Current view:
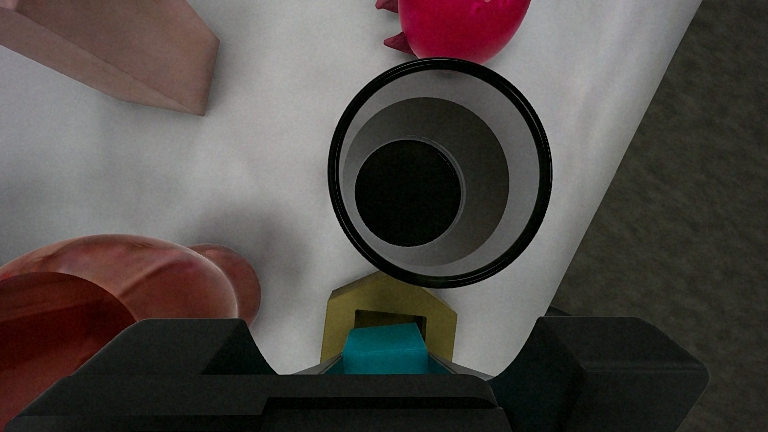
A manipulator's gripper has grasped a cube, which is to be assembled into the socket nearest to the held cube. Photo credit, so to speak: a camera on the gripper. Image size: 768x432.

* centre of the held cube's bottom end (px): [387, 356]
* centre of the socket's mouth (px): [389, 346]
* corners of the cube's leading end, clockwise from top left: [349, 328], [419, 321], [424, 383], [354, 391]
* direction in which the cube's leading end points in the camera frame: [-0.04, 0.08, 1.00]
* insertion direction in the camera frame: [-0.06, 0.00, 1.00]
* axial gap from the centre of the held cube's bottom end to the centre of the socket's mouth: 3.4 mm
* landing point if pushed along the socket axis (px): [386, 353]
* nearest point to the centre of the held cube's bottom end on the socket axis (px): [389, 348]
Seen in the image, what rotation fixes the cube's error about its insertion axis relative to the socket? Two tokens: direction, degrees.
clockwise 11.6
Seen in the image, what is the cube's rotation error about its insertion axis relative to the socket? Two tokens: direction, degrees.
anticlockwise 11.6
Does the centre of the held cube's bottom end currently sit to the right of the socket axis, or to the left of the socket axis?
left
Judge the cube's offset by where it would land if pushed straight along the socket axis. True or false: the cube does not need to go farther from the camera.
True
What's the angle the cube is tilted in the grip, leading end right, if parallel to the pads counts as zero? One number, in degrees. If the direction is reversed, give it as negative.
-2.0
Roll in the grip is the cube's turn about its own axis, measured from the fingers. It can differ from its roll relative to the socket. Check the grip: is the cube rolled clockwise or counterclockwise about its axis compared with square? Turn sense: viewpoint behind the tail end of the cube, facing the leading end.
counterclockwise
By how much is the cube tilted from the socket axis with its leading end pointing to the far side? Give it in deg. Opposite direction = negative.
4.3
